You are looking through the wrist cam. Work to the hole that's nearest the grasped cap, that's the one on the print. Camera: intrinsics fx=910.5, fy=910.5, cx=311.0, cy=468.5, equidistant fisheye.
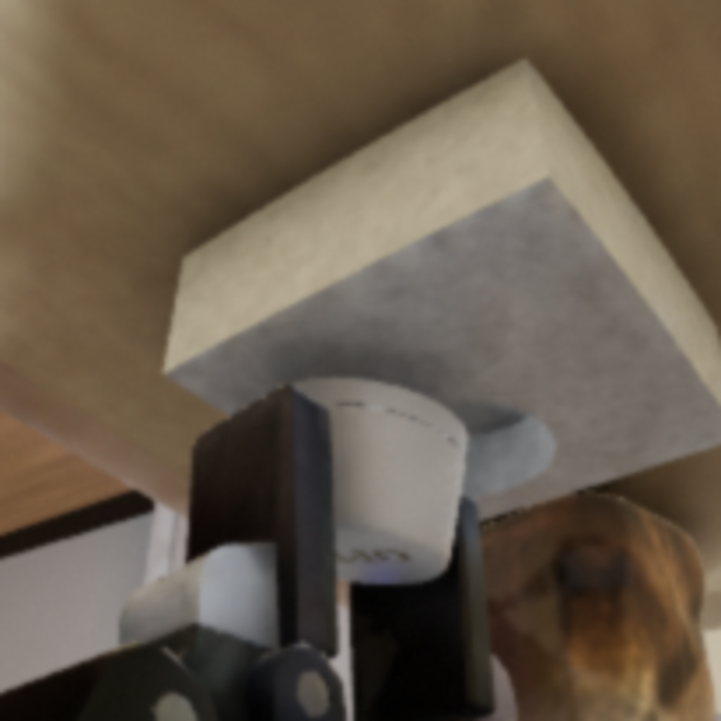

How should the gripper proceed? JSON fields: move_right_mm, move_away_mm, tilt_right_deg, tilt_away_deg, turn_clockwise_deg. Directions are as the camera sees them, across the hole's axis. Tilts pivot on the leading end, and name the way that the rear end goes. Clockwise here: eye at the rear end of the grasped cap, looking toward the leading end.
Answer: {"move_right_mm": 15.0, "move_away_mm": 13.5, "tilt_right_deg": 8, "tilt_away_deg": -6, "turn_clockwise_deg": 0}

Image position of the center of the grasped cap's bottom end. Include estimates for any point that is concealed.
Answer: (366, 425)

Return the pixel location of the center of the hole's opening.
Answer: (460, 453)

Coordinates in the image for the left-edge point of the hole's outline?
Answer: (364, 454)

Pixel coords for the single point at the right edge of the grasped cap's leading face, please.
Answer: (467, 437)

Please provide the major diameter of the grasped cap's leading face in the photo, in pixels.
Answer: 202

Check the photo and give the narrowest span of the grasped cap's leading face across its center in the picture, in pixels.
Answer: 85

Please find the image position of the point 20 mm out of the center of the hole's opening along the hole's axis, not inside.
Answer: (463, 563)

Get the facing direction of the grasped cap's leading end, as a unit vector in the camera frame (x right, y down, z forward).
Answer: [0.17, -0.91, 0.37]

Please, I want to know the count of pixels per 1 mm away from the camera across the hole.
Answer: 3.0

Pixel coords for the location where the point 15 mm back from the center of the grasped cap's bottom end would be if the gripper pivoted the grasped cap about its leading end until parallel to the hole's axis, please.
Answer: (364, 513)

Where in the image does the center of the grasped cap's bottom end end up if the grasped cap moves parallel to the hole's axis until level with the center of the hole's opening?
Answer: (366, 410)
